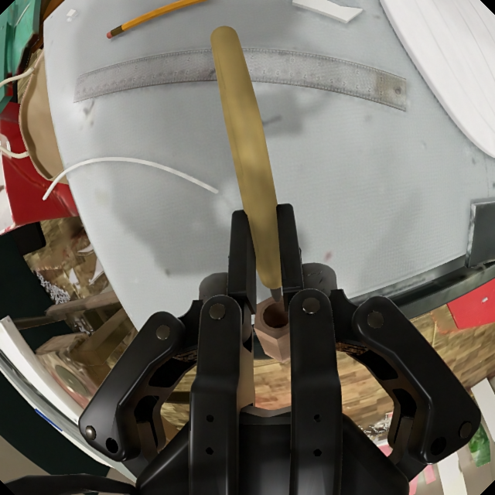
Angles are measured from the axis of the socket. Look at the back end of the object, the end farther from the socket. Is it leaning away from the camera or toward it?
Away
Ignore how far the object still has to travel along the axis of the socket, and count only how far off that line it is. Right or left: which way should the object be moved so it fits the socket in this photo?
left
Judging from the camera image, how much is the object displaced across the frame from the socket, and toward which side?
1.9 mm toward the right
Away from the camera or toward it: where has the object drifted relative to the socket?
Away from it
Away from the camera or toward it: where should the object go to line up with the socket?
Toward it
